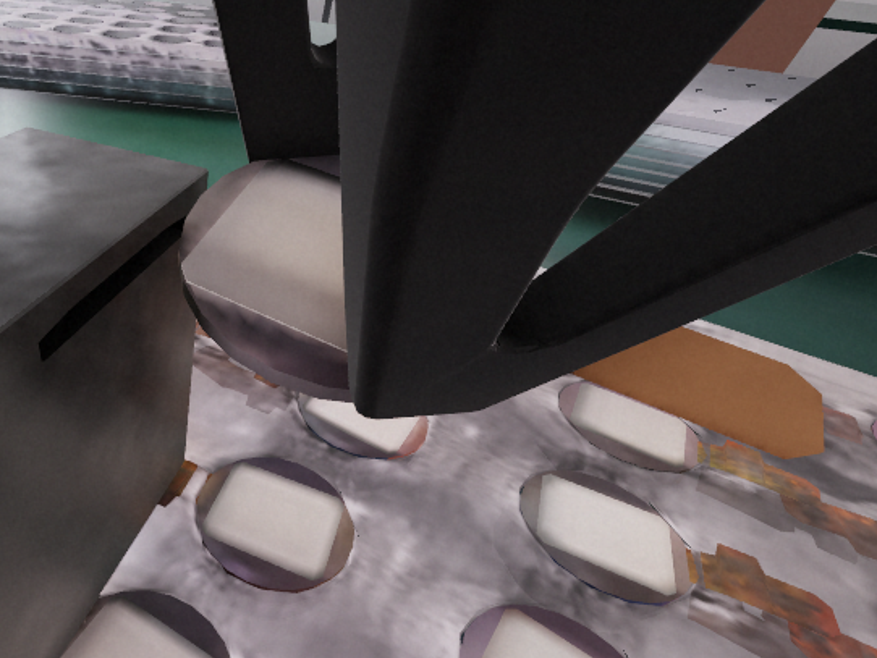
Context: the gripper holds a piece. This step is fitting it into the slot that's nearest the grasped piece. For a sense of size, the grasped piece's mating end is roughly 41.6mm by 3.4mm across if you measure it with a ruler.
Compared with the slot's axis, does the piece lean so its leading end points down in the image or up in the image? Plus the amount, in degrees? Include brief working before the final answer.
Leading end at [198, 205]
50 mm back along its center line: [602, 339]
If it were straight, that would be at [614, 311]
The difference has a component of 31.8 px down in the image
At about 9.96 px/mm, that's 31.8 / 9.96 = 3.2 mm
Its back end leans asin(3.2 / 50) = 4° that way, so its leading end points up in the image
=> up, 4 degrees
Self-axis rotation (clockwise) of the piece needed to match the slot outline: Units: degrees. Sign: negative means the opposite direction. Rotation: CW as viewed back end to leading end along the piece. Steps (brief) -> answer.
Across its leading end, its midline runs from [198, 213] to [198, 197]
Matched to the slot, that would run from [196, 214] to [199, 196]
So it's rolled about 14° counterclockwise
=> 14
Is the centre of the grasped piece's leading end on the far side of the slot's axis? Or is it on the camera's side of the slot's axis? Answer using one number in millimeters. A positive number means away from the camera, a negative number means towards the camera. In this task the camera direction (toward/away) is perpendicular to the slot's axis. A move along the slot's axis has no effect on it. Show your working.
Leading end at [198, 205], slot at [126, 274]
Gap along the axis ≈ 9.2 mm
Pushed straight in, it lands at [137, 190]
Its miss has a component of 7.0 px towards the camera
Scale that way ≈ 3.18 px/mm
Offset = 7.0 / 3.18 = 2.2 mm
=> -2.2
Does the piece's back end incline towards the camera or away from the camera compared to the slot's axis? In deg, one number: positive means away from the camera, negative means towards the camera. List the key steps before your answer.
Leading end at [198, 205]
50 mm back along its center line: [602, 339]
If it were straight, that would be at [614, 311]
The difference has a component of 2.7 px towards the camera
At about 3.57 px/mm, that's 2.7 / 3.57 = 0.8 mm
Its back end leans asin(0.8 / 50) = 1° that way, so its leading end points away from the camera
=> -1
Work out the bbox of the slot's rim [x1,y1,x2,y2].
[41, 215, 186, 362]
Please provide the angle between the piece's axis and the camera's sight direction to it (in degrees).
68 degrees
